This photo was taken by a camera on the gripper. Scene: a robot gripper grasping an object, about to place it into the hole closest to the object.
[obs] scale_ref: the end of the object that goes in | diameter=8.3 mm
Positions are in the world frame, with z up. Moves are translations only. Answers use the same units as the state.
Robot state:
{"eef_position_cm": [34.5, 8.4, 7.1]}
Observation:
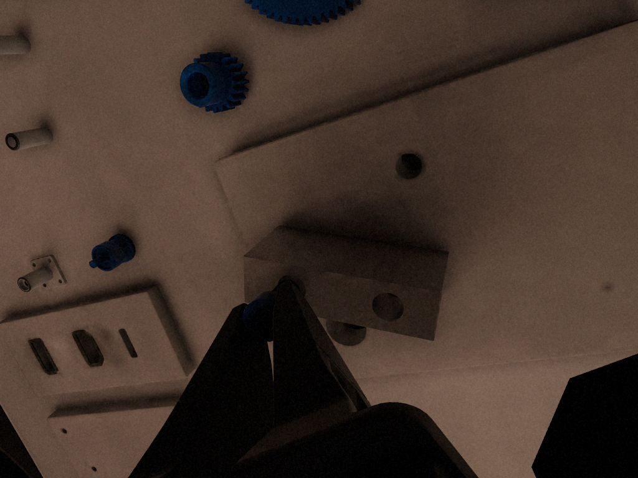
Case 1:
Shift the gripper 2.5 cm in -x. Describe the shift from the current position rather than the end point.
[-2.5, 0.0, 0.0]
